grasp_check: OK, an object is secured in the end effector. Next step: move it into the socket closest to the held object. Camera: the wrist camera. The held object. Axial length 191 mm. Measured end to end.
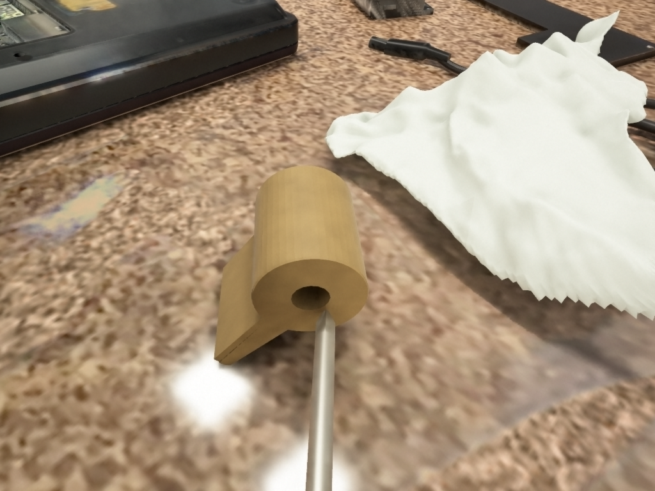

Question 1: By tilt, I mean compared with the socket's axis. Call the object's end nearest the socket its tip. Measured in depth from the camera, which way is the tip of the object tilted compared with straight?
Away from the camera

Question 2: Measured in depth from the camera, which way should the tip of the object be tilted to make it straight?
Toward the camera

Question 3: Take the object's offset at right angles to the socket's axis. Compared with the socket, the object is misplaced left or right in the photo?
Right

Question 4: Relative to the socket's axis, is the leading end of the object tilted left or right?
right

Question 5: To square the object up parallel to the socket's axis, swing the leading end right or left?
left

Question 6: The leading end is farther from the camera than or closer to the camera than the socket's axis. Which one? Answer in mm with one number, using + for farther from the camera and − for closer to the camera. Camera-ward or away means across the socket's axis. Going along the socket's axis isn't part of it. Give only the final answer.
4.1

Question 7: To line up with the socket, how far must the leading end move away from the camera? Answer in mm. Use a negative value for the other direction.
-4.1

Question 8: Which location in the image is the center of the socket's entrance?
(310, 298)

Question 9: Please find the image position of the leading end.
(326, 310)

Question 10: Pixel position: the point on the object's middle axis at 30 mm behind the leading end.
(322, 409)

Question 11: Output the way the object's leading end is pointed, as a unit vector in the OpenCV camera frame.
[0.02, -0.60, 0.80]

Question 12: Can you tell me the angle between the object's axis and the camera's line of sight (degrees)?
45 degrees

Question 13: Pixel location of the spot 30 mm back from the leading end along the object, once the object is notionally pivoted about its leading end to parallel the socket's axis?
(336, 419)

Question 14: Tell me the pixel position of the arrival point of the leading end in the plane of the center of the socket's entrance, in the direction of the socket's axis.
(325, 306)

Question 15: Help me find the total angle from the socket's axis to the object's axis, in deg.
10 degrees
